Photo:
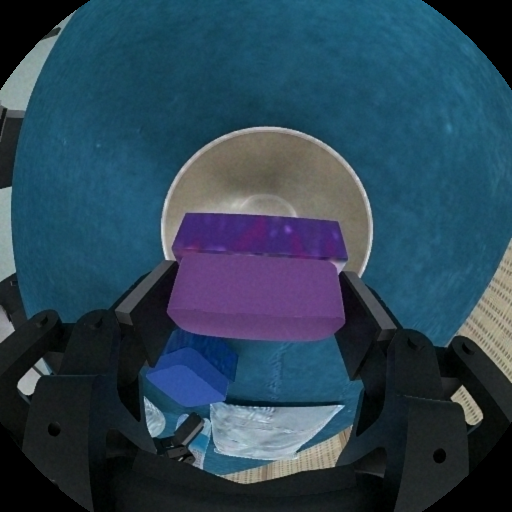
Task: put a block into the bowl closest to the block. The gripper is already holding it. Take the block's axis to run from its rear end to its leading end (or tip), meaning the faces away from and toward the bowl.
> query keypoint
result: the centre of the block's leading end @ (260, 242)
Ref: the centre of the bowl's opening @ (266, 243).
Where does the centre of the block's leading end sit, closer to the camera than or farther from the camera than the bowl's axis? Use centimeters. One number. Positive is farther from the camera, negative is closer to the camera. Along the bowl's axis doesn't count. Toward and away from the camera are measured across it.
-0.55

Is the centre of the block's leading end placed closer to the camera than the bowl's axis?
yes

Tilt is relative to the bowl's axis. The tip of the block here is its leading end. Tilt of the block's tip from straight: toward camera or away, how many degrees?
Toward, 32°

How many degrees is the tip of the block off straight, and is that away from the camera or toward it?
32°, toward the camera

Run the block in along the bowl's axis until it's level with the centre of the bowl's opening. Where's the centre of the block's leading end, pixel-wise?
(261, 233)

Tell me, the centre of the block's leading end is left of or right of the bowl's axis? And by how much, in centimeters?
left, 0.30 cm

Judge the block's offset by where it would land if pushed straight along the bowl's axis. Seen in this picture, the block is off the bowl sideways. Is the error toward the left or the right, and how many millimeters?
Toward the left, 3.0 mm

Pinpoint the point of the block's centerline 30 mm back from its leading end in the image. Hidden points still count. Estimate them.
(256, 305)

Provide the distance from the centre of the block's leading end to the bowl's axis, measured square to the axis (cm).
0.62 cm
